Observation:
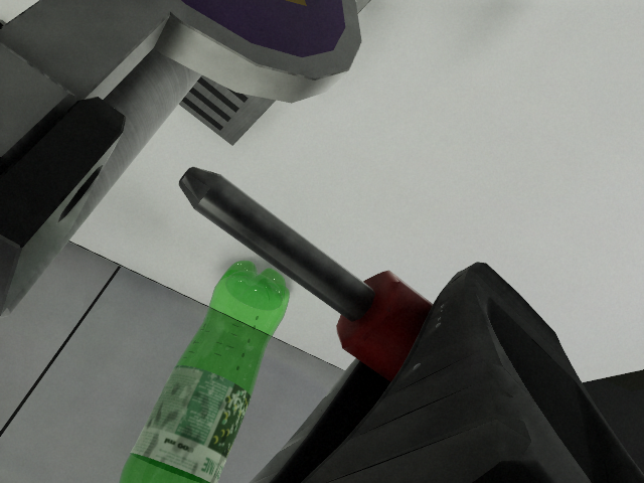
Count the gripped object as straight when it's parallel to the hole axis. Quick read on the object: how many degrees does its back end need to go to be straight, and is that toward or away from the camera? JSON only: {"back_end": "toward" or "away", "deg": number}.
{"back_end": "away", "deg": 6.7}
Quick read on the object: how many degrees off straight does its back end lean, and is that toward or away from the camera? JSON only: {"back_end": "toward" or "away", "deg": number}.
{"back_end": "toward", "deg": 6.7}
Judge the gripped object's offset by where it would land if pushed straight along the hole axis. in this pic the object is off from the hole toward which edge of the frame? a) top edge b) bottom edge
a
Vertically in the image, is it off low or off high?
High
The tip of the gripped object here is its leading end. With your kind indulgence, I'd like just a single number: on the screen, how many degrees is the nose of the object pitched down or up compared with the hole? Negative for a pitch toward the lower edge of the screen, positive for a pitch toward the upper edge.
+1.5°
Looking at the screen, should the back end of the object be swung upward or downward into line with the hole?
upward
